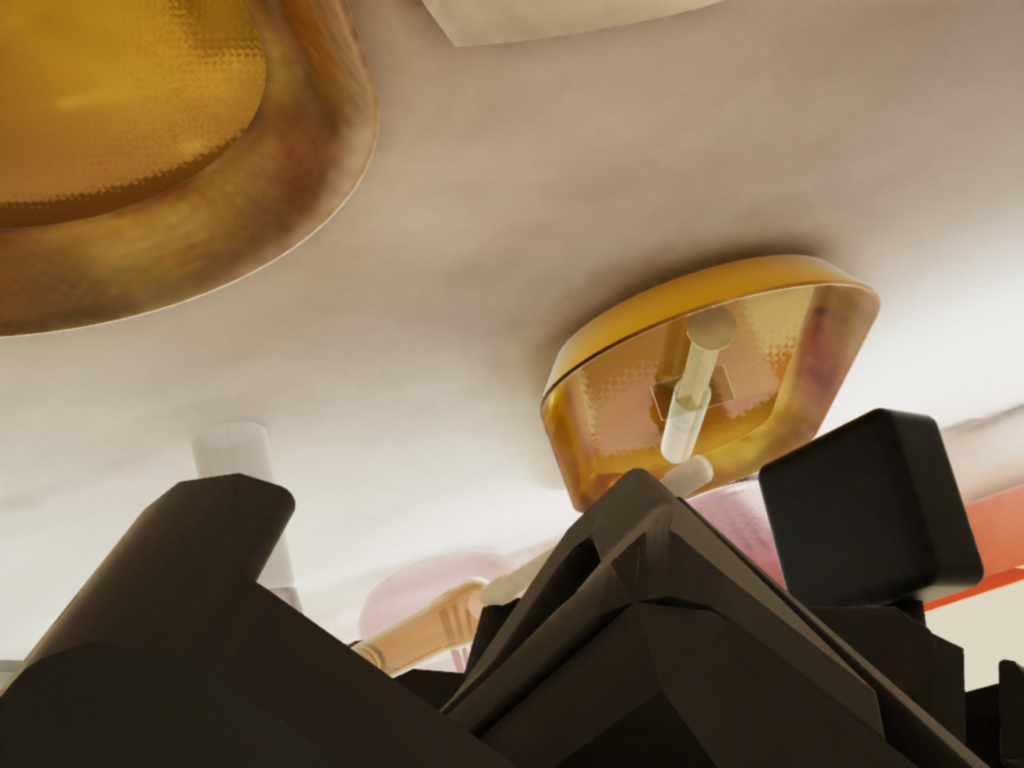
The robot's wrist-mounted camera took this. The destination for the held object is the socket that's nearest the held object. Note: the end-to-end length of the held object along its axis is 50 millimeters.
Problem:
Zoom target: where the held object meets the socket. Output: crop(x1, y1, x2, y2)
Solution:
crop(430, 520, 570, 660)
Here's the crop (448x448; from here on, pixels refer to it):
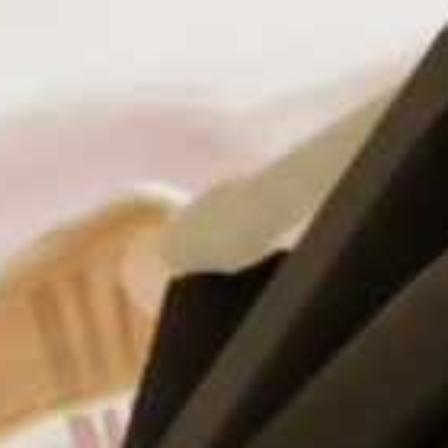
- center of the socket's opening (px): (162, 275)
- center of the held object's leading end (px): (192, 250)
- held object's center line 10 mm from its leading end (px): (306, 180)
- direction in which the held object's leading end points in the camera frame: [-0.54, 0.45, 0.71]
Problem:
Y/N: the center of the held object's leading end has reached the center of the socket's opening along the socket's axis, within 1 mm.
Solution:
yes
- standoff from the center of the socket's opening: 0.3 mm
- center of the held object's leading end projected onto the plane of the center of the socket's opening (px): (189, 252)
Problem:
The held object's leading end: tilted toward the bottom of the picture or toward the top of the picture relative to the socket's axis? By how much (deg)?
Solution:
1 degree up
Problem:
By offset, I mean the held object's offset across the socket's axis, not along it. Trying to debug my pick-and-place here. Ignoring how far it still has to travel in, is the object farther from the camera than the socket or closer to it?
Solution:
Farther
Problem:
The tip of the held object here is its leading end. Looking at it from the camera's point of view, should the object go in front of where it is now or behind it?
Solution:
front
